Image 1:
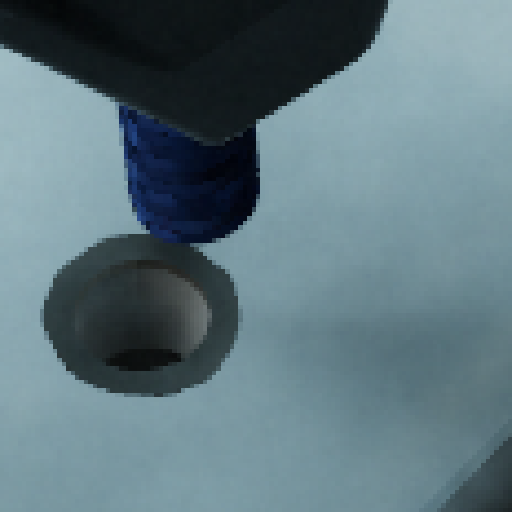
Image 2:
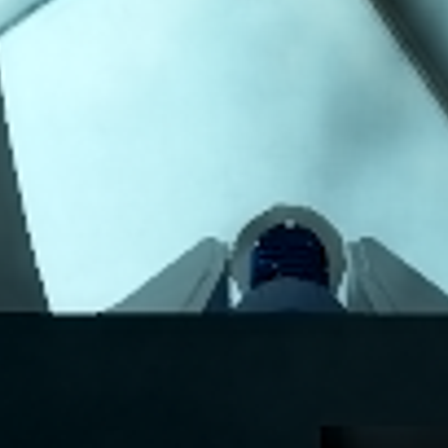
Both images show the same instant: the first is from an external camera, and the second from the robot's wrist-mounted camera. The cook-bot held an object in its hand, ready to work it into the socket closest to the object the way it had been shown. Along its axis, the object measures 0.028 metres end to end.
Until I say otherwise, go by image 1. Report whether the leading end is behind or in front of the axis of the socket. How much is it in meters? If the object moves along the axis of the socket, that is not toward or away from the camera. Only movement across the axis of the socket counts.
0.000 m
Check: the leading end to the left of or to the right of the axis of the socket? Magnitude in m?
0.004 m right
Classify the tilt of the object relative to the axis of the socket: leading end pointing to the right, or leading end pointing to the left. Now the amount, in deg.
3 deg right
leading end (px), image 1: (195, 191)
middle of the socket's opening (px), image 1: (141, 314)
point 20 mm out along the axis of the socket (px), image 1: (130, 125)
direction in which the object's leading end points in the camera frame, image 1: [0.11, 0.54, 0.83]
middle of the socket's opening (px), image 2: (288, 264)
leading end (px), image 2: (289, 264)
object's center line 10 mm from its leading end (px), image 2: (288, 302)
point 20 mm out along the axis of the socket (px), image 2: (283, 329)
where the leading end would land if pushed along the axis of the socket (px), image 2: (292, 228)
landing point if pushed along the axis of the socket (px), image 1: (199, 306)
